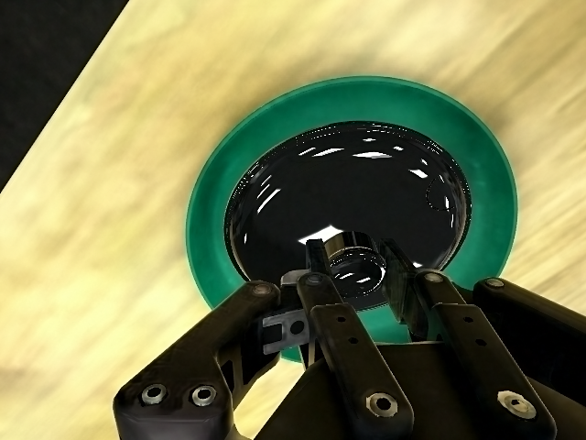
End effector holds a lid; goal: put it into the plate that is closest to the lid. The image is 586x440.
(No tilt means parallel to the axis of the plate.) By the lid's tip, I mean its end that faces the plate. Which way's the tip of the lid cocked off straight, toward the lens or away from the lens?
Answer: Toward
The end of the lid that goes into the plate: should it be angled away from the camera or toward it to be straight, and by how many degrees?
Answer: Away from the camera, 11°
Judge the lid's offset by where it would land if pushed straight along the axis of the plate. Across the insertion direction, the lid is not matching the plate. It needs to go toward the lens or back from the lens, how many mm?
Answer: Back from the lens, 20.5 mm.
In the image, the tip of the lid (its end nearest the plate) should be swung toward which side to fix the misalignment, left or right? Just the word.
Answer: left
